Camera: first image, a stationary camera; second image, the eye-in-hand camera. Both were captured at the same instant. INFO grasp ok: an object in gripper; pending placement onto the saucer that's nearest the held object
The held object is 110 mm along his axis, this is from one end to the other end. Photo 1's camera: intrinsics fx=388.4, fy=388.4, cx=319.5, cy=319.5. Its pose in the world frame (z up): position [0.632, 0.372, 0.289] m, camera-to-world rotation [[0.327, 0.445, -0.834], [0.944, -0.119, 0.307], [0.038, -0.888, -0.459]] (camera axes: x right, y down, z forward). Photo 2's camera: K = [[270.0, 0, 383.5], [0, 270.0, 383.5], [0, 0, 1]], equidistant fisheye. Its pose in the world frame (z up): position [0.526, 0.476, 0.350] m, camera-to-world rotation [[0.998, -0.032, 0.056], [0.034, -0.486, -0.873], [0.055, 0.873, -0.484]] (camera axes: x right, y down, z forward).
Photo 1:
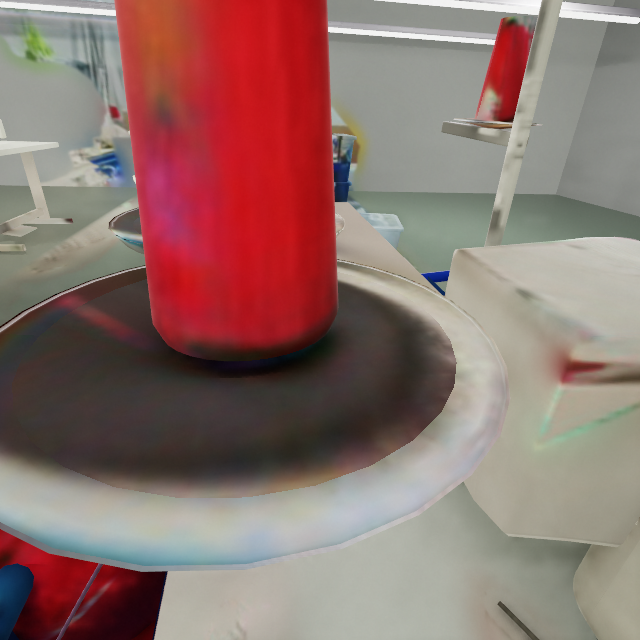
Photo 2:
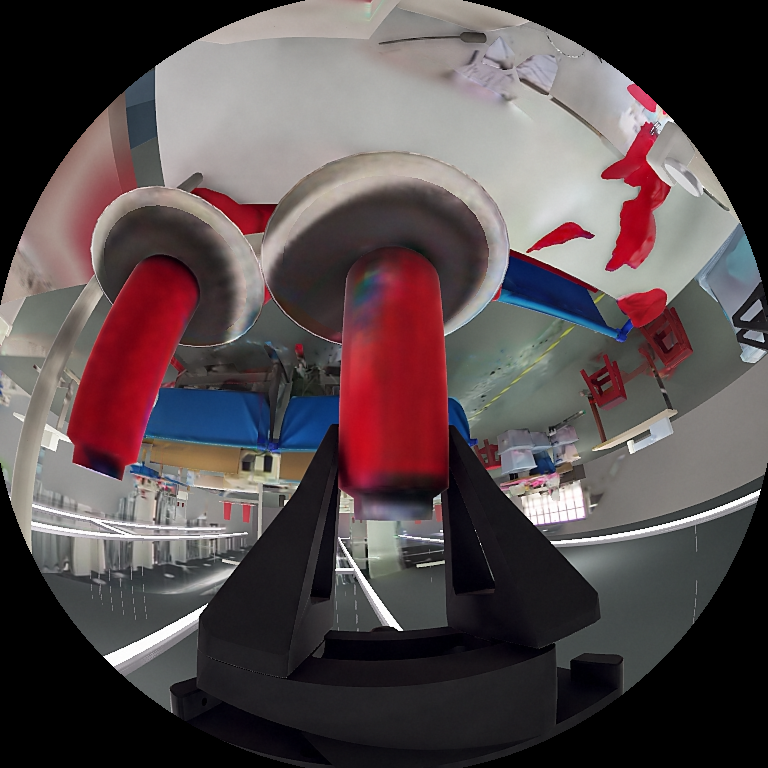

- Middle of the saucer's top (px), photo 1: (252, 328)
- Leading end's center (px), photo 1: (249, 319)
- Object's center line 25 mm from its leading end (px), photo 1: (242, 225)
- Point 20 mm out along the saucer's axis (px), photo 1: (249, 260)
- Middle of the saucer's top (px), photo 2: (387, 274)
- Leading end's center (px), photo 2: (392, 281)
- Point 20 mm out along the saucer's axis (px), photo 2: (390, 300)
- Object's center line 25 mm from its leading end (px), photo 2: (393, 316)
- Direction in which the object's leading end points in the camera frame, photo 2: [0.01, -0.88, 0.48]
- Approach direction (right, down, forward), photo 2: [-0.05, -0.87, 0.48]
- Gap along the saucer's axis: 4.3 mm
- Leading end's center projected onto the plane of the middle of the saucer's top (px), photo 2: (392, 276)
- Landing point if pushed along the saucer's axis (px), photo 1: (250, 333)
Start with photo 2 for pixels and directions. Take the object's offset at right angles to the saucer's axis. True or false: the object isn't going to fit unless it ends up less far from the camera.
True
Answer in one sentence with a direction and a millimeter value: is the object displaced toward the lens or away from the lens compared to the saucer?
It is displaced 1.5 mm away from the lens.
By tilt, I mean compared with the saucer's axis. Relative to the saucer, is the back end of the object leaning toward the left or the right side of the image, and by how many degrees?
Toward the left side, 3.9 degrees
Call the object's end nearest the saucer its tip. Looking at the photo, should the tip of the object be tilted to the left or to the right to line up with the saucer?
To the left.
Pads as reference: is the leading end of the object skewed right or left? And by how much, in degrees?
Right, 1.0°
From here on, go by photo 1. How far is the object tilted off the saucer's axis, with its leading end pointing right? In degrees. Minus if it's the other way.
1.3
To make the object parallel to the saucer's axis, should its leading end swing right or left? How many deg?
Left, 1.3°
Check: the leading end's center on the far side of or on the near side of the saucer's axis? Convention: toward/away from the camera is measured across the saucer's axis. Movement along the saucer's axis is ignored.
Near side
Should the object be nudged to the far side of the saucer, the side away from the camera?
Yes
